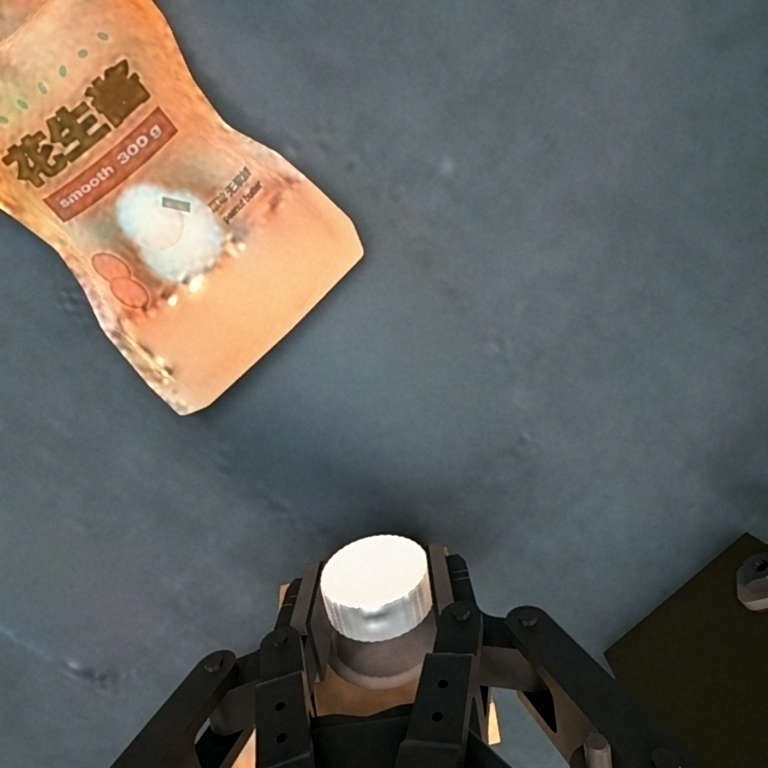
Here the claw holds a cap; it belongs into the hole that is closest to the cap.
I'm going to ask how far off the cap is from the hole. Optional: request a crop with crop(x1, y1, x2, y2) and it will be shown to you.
crop(290, 510, 510, 730)
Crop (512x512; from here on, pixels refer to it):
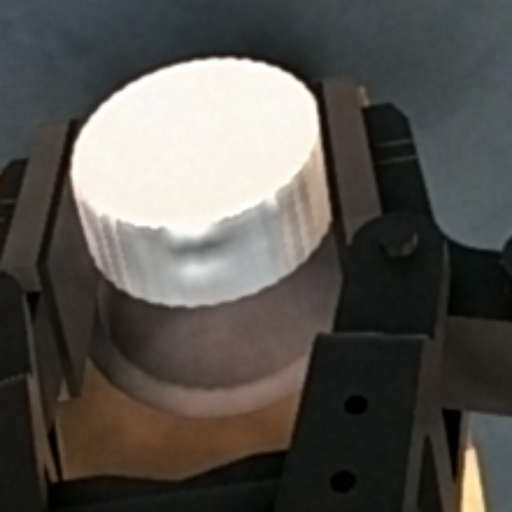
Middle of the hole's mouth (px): (224, 265)
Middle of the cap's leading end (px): (211, 207)
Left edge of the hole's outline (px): (98, 308)
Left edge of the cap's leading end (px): (88, 243)
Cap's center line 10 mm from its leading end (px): (199, 155)
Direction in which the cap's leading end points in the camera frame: [0.18, 0.93, 0.32]
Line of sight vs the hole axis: 40°
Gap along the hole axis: 17 mm
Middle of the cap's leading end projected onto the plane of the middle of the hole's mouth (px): (232, 280)
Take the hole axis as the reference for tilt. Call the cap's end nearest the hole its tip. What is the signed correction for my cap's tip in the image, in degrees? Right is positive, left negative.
2°
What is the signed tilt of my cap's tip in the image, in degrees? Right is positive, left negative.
-2°
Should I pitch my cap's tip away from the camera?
Yes.
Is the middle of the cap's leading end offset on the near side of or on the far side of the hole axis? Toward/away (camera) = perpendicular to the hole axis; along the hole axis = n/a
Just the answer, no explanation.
Near side
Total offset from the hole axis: 3 mm
